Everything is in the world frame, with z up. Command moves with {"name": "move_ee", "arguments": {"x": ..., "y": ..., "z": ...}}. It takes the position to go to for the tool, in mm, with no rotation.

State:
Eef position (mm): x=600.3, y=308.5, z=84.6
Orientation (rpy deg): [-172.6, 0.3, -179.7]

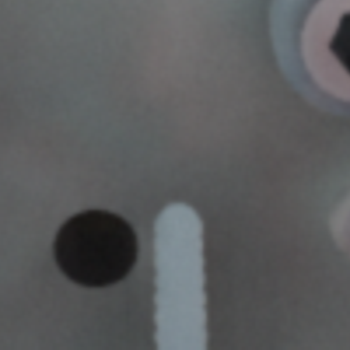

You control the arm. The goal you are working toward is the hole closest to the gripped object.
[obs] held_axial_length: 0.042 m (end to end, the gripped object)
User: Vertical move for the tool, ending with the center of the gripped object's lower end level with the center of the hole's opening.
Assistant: {"name": "move_ee", "arguments": {"x": 600.3, "y": 308.5, "z": 78.0}}
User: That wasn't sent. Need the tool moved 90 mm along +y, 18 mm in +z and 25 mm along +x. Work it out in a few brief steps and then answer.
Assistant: Now at x=600.3, y=308.5, z=84.6
Move by x=25.0, y=90.0, z=18.0
x: 600.3 + 25.0 = 625.3
y: 308.5 + 90.0 = 398.5
z: 84.6 + 18.0 = 102.6
Answer: {"name": "move_ee", "arguments": {"x": 625.3, "y": 398.5, "z": 102.6}}
